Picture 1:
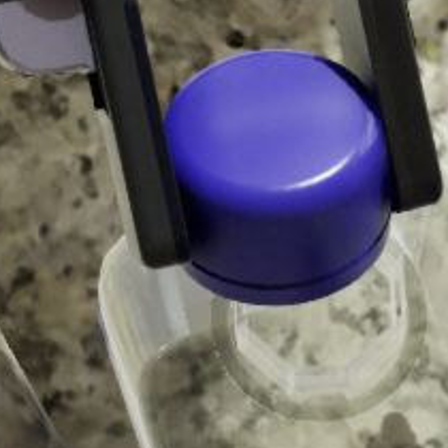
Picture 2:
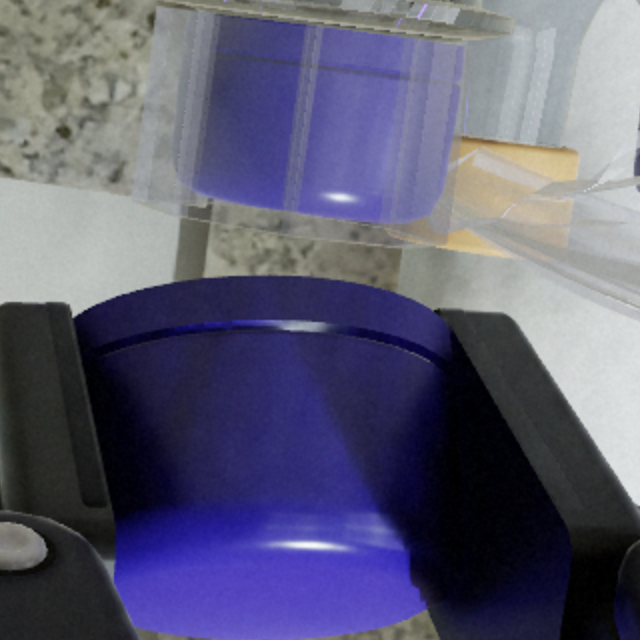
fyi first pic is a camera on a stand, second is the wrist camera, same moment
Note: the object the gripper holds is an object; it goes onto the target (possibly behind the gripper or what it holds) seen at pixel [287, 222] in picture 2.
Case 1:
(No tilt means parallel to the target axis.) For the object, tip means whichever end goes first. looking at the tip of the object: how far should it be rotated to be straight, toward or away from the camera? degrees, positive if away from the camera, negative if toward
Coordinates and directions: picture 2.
-28°

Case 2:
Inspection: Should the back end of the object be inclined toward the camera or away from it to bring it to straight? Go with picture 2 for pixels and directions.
The back end should be inclined 28° away from the camera.

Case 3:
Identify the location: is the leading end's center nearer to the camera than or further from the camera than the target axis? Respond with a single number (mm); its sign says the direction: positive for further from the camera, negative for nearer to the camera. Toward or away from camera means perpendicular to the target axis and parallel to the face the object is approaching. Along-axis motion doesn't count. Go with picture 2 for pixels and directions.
-9

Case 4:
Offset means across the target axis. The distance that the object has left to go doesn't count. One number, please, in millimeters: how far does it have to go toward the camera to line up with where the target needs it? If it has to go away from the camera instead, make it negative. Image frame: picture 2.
-9 mm

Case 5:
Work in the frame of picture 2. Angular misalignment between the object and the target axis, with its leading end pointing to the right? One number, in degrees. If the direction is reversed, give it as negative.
-10

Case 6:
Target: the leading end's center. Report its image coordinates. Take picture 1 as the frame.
(279, 221)

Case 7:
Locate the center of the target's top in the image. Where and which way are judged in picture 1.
(319, 290)

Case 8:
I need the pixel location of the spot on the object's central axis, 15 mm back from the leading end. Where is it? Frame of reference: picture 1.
(272, 144)

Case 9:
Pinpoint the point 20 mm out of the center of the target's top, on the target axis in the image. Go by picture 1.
(319, 260)

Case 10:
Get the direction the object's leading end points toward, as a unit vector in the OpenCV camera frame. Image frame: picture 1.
[0.05, 0.66, 0.75]

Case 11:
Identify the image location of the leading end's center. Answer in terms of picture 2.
(250, 348)

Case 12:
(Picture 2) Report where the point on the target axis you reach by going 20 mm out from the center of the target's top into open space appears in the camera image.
(254, 462)

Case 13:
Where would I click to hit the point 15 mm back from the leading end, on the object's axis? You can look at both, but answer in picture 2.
(258, 537)

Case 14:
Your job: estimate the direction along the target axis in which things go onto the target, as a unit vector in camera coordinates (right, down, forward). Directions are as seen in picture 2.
[0.13, -0.99, -0.04]

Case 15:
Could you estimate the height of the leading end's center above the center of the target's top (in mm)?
9 mm

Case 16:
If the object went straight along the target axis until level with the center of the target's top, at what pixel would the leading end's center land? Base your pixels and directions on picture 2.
(266, 229)

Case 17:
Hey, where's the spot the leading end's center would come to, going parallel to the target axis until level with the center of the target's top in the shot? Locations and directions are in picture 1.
(280, 236)

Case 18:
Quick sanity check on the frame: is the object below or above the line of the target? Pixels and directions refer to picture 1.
Above

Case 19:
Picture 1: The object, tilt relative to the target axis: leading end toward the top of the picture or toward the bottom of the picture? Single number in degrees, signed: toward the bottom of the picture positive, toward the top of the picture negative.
29

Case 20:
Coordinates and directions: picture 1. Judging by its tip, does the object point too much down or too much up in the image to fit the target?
down

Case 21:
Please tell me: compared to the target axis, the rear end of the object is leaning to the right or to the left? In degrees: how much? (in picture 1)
left, 3 degrees
